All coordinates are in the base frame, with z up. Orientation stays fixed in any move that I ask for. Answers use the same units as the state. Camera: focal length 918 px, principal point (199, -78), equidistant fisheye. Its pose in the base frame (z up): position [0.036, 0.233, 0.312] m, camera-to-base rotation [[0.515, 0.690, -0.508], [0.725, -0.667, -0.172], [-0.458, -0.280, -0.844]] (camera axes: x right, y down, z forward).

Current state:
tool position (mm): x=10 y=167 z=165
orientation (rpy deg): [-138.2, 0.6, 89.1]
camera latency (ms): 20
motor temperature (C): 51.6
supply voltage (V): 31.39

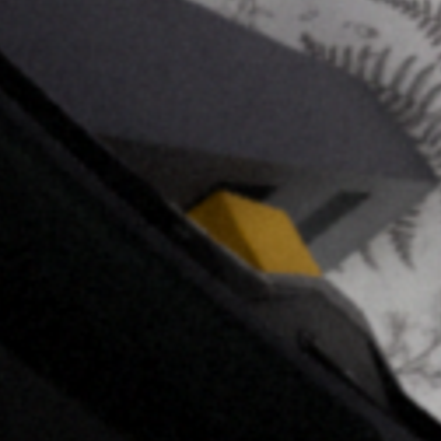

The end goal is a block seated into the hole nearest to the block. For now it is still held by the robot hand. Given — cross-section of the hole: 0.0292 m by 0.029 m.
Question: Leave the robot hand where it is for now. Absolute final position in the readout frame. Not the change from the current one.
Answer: x=10 y=167 z=165
